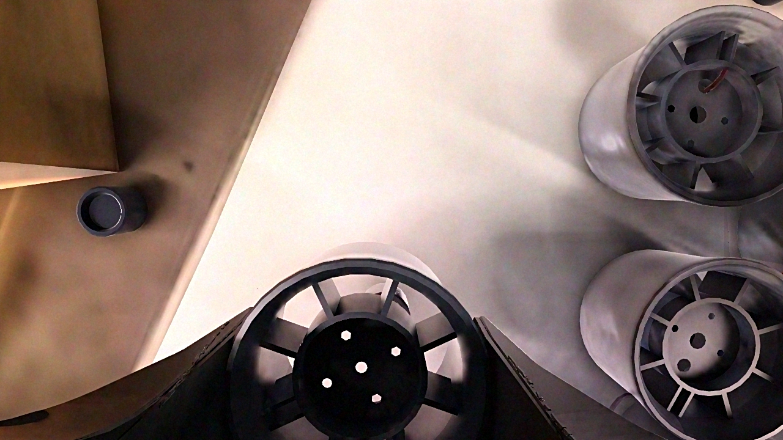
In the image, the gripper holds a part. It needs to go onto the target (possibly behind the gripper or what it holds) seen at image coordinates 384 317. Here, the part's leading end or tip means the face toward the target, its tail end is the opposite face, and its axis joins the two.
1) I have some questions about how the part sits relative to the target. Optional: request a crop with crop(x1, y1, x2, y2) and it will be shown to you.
crop(230, 170, 500, 440)
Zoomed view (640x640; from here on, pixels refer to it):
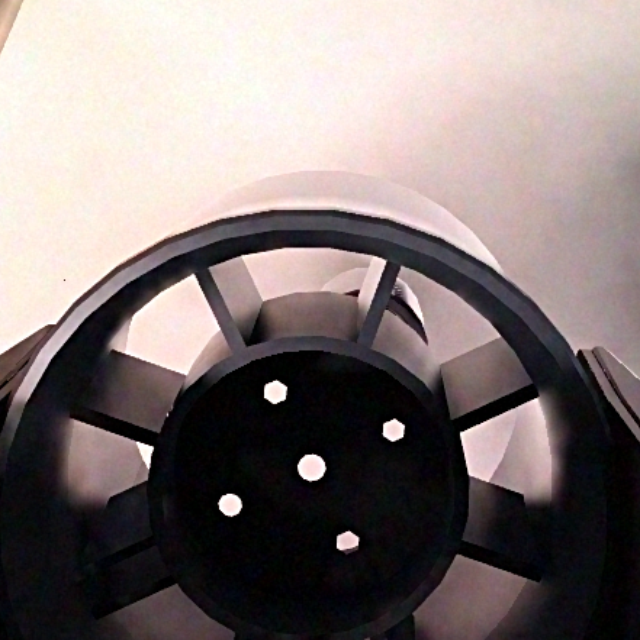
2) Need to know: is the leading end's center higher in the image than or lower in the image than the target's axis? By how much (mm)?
higher, 3 mm
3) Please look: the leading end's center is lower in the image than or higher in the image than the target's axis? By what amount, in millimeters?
higher, 3 mm
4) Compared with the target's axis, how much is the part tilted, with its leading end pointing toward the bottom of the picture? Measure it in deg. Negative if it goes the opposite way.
-1
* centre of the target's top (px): [366, 350]
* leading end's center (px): [322, 377]
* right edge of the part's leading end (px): [532, 376]
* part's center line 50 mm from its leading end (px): [304, 528]
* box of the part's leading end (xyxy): [113, 170, 531, 579]
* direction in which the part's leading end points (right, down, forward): [-0.01, -0.08, 1.00]
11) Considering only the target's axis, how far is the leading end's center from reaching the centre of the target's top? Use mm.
Can't tell exactly from nearly end-on: roughly 19 to 40 mm. A side view would help.
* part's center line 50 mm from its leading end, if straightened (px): [307, 518]
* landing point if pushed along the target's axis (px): [327, 332]
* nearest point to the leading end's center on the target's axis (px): [368, 397]
